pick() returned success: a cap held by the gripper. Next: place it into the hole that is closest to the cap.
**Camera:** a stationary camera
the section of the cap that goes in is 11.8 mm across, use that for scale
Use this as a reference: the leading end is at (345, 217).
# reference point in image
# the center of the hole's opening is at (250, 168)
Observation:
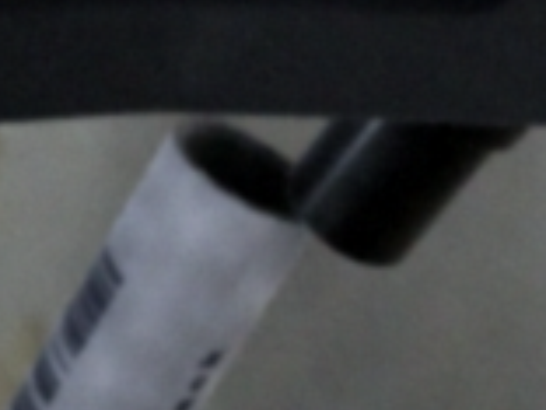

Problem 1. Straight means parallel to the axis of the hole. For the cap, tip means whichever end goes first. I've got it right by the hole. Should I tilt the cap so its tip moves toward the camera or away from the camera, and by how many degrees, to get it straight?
Tip toward the camera, 7°
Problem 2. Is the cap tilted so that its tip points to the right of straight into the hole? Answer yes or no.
no
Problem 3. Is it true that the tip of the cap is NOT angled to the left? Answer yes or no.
no
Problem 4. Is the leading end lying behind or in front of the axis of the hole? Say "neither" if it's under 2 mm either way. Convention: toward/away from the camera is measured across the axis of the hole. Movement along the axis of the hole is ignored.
neither
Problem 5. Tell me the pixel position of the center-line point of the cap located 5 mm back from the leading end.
(380, 173)
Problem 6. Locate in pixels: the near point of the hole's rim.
(232, 192)
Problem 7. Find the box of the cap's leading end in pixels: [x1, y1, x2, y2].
[283, 164, 406, 272]
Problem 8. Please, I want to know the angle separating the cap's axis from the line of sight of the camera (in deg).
61
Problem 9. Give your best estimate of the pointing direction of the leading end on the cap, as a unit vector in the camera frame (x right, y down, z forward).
[-0.56, 0.73, 0.39]
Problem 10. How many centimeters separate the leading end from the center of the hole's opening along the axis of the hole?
0.12 cm
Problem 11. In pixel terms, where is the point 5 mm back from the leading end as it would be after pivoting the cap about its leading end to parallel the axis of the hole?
(377, 167)
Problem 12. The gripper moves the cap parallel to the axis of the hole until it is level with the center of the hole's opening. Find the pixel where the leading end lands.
(338, 228)
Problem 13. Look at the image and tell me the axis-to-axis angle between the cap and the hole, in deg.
8
